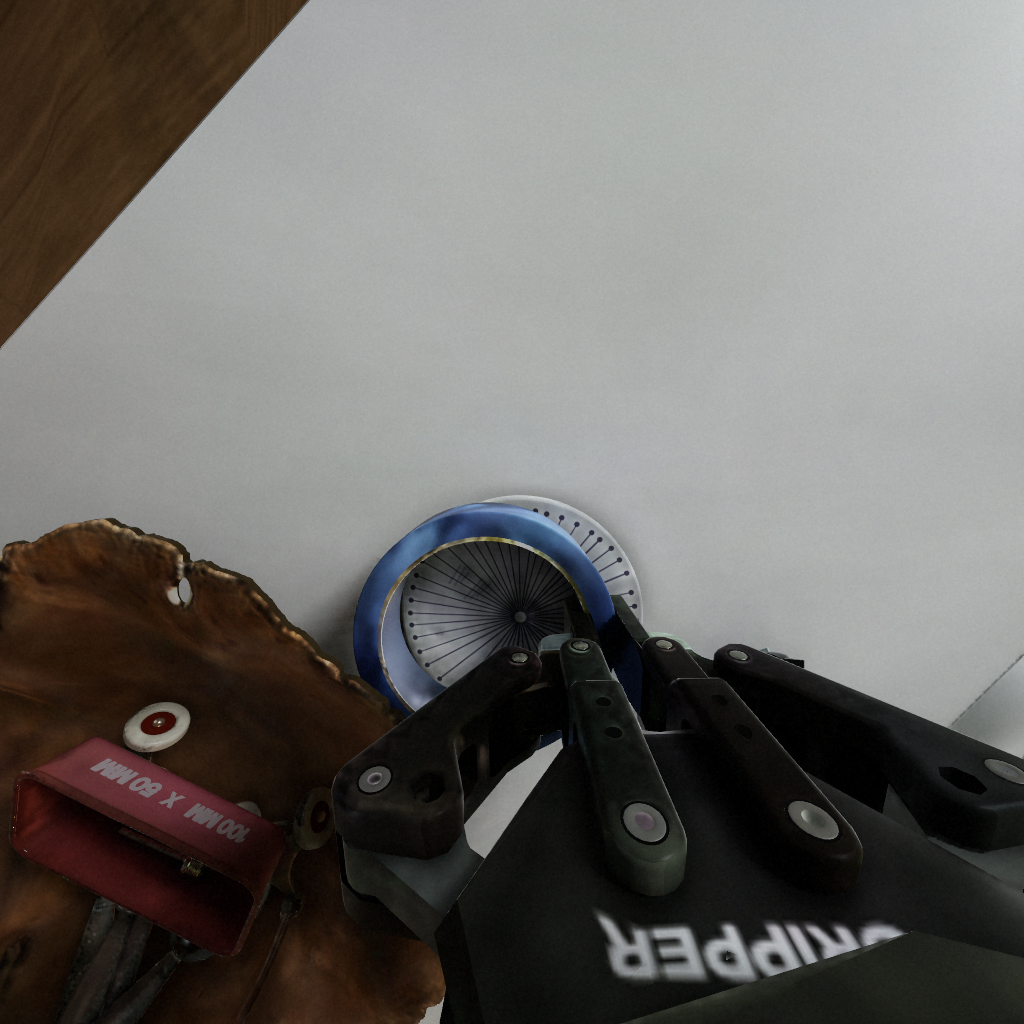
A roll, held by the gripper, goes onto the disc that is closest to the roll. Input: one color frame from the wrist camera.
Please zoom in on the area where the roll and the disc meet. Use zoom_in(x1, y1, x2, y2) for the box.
zoom_in(180, 370, 700, 890)
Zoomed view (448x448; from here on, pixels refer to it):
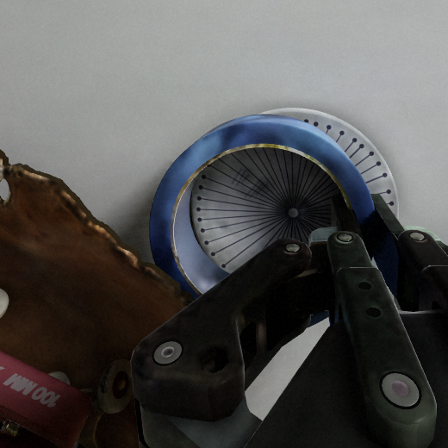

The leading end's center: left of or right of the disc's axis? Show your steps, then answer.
Leading end at (265, 211), disc at (292, 213)
Gap along the axis ≈ 4.7 mm
Pushed straight on, it lands at (267, 207)
Its miss has a component of 26.3 px left
Scale that way ≈ 2.02 px/mm
Offset = 26.3 / 2.02 = 13.0 mm
=> Left

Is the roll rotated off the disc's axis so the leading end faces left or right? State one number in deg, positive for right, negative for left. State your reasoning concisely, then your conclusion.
Leading end at (265, 211)
20 mm back along its center line: (263, 230)
If it were straight, that would be at (259, 230)
The difference has a component of 3.7 px right
At about 2.35 px/mm, that's 3.7 / 2.35 = 1.6 mm
Its back end leans asin(1.6 / 20) = 5° that way, so its leading end points left
=> -5

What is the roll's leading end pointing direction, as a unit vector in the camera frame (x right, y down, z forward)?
[-0.01, -0.15, 0.99]

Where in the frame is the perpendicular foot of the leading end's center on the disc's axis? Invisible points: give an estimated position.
(292, 217)
